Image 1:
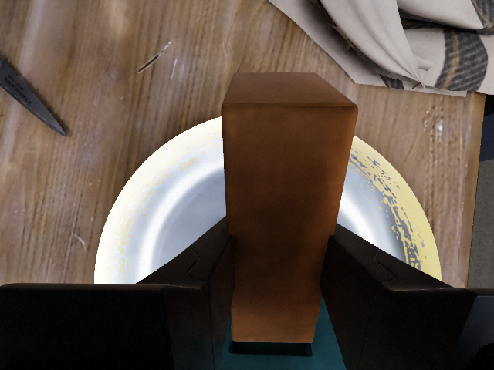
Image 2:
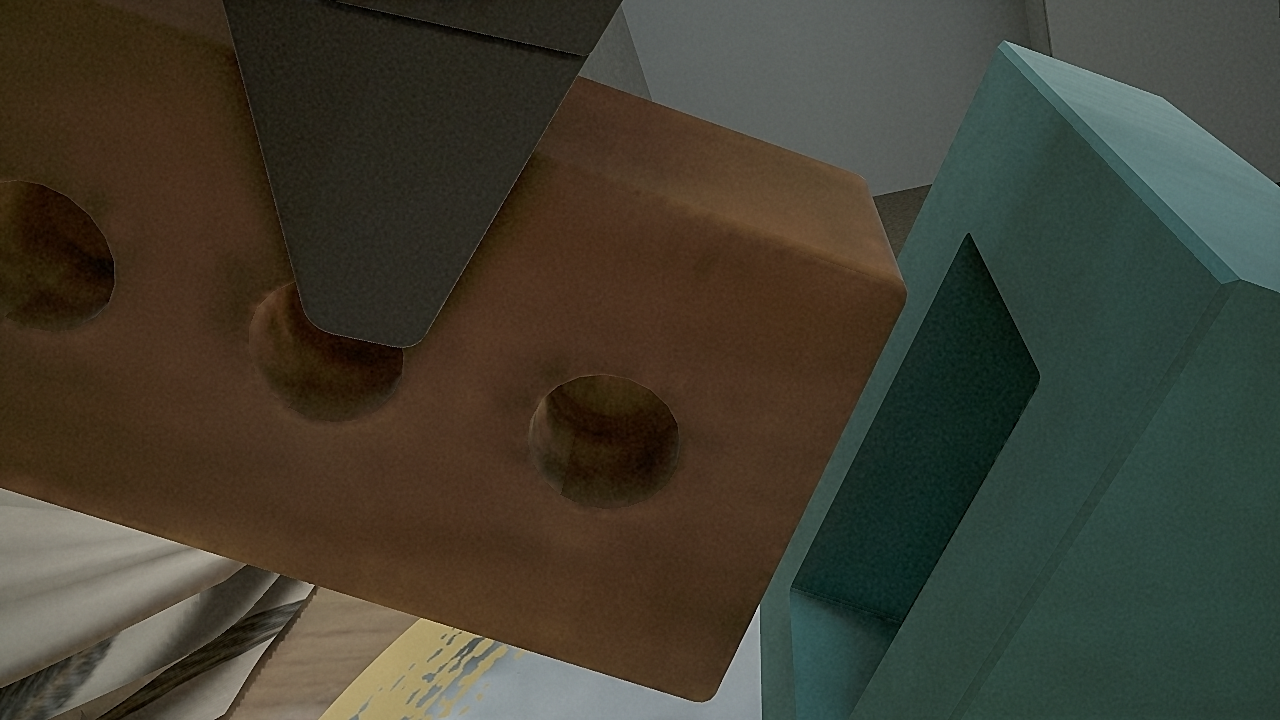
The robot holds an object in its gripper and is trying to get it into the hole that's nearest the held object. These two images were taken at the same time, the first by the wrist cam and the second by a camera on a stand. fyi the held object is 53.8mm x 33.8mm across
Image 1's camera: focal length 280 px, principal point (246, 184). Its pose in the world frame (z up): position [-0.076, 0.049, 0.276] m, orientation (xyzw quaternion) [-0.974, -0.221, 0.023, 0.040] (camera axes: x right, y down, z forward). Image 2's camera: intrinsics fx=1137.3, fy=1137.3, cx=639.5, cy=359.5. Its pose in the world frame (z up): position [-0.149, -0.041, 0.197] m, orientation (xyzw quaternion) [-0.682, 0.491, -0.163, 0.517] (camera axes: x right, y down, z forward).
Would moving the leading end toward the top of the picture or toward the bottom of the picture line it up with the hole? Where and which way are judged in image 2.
Down
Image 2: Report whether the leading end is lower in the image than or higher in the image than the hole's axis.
Higher
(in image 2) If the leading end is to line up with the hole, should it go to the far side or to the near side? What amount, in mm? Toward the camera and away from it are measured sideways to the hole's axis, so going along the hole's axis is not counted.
2.9 mm to the far side
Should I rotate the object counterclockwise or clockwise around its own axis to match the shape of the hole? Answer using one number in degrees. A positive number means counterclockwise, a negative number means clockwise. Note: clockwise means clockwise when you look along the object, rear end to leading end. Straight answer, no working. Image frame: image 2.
-1
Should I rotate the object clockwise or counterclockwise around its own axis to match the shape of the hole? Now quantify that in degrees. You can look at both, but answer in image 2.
1° clockwise
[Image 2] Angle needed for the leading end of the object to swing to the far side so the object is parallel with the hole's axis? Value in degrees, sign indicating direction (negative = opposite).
0
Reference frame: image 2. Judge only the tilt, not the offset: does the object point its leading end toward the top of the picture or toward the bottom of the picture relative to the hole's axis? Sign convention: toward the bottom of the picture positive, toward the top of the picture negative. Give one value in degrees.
0
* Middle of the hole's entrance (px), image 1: (268, 300)
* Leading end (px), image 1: (269, 291)
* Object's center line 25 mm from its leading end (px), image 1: (271, 254)
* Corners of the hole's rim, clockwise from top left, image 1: (237, 260), (297, 262), (312, 356), (228, 353)
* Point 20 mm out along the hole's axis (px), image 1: (270, 274)
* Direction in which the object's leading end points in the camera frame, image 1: [0.00, 0.86, 0.50]
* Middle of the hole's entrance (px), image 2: (887, 507)
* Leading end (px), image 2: (793, 437)
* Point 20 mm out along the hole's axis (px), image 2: (725, 455)
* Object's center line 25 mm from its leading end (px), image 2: (584, 367)
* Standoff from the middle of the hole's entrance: 13.7 mm
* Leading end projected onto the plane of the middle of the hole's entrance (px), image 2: (906, 473)
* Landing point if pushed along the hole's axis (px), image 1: (268, 308)
